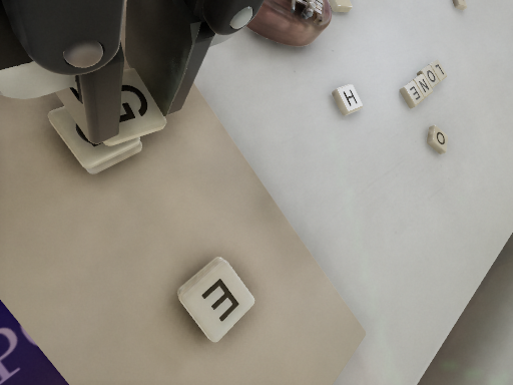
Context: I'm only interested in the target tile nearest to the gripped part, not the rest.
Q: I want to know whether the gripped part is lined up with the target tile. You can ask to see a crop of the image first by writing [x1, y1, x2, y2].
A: [0, 0, 230, 230]
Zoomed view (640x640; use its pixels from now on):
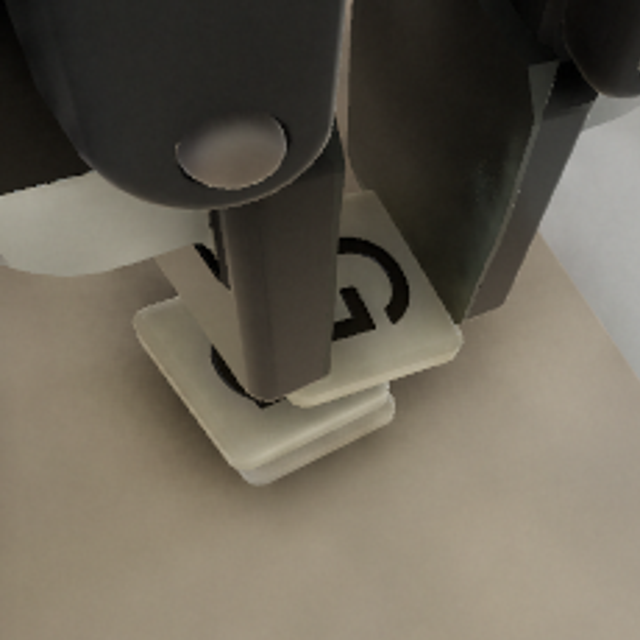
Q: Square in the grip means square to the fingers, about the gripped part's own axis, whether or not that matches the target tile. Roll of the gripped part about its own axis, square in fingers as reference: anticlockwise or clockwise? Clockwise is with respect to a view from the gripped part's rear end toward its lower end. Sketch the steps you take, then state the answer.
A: Across its lower end, its midline runs from [249, 328] to [422, 282]
Square in the fingers, that would run from [254, 336] to [418, 275]
So it's rolled about 6° clockwise
So: clockwise
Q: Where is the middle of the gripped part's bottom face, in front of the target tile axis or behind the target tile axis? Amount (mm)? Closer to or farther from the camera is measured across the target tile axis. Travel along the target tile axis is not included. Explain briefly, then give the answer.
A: Lower end at [341, 304], target tile at [267, 351]
Gap along the axis ≈ 5.6 mm
Pushed straight on, it lands at [339, 327]
Its miss has a component of 29.7 px away from the viewer
Scale that way ≈ 8.08 px/mm
Offset = 29.7 / 8.08 = 3.7 mm
So: 3.7 mm behind
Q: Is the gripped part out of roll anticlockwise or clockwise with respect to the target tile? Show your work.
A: Across its lower end, its midline runs from [249, 328] to [422, 282]
Matched to the target tile, that would run from [256, 338] to [417, 273]
So it's rolled about 7° clockwise
So: clockwise
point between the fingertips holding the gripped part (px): [335, 275]
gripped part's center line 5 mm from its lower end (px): [345, 285]
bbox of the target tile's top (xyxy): [122, 248, 396, 464]
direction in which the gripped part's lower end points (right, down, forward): [-0.50, 0.13, 0.85]
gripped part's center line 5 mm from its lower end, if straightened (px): [342, 281]
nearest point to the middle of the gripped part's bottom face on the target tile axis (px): [265, 328]
